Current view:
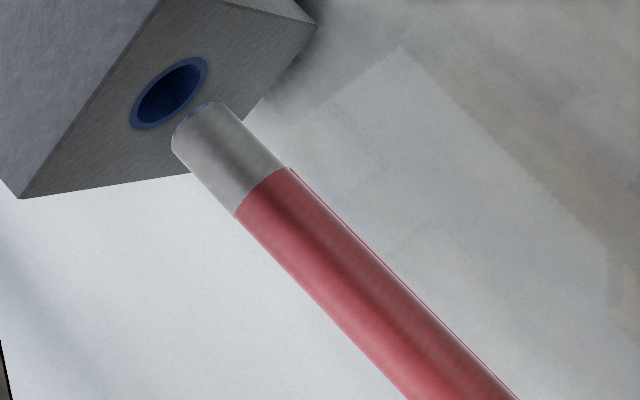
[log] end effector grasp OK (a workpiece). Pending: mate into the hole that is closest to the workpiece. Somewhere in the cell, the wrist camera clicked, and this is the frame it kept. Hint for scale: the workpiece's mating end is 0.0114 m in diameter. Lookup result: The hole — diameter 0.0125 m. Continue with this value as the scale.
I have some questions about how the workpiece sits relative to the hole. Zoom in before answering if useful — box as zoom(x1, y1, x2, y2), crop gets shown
zoom(60, 20, 370, 330)
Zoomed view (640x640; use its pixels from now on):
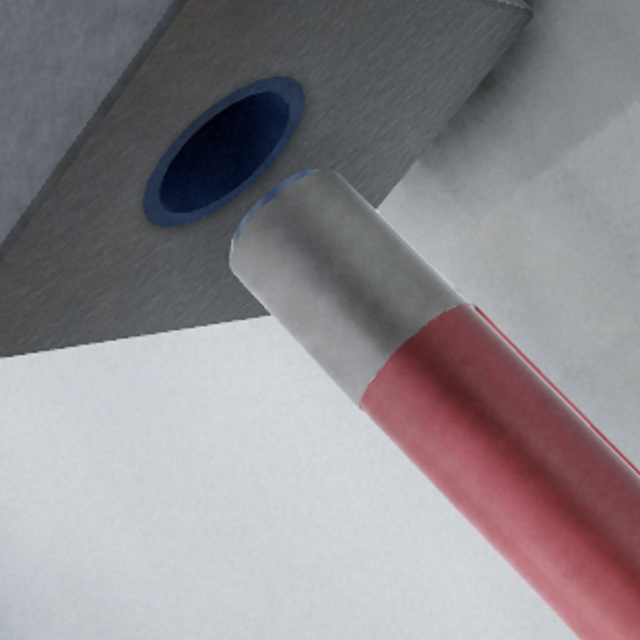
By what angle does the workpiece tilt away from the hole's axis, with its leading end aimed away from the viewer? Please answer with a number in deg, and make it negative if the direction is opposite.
0
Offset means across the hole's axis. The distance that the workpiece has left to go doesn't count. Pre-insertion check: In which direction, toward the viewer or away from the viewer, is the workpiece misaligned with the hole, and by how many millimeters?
Away from the viewer, 3.0 mm
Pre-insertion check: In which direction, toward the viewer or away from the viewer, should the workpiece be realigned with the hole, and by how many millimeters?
Toward the viewer, 3.0 mm
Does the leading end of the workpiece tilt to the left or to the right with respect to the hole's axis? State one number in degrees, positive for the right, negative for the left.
-1
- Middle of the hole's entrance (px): [225, 153]
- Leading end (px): [277, 214]
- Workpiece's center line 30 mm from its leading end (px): [544, 489]
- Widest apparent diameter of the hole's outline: 165 px
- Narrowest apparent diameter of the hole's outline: 69 px
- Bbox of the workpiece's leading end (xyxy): [221, 160, 331, 267]
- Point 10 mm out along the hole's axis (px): [311, 244]
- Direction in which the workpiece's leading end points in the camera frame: [-0.69, -0.70, 0.18]
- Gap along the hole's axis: 5.2 mm
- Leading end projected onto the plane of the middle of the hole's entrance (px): [234, 168]
